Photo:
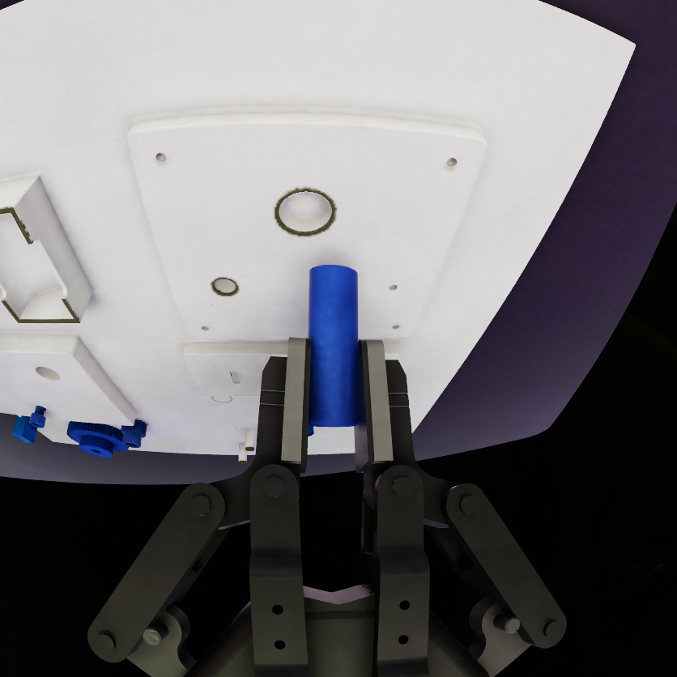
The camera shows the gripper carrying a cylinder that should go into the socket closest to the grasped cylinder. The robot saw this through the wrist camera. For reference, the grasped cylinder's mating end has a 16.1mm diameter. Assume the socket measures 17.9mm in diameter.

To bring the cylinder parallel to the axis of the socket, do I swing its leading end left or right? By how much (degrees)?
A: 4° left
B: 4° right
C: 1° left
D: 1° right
A
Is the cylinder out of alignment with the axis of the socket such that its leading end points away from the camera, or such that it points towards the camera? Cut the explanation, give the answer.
towards
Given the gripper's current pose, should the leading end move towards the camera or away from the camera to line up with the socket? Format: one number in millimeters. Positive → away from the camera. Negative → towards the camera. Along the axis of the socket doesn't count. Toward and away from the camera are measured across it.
-10.3
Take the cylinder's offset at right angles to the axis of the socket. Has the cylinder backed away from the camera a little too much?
Yes
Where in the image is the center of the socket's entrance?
(305, 213)
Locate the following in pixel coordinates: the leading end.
(333, 270)
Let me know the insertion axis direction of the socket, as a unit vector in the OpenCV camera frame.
[-0.07, -0.81, 0.58]
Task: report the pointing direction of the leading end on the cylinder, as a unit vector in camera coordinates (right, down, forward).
[0.01, -0.98, 0.18]
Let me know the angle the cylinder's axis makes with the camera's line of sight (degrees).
73°
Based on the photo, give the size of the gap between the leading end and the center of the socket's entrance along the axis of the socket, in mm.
17.5 mm
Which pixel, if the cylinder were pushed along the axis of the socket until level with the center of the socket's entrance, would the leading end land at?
(330, 234)
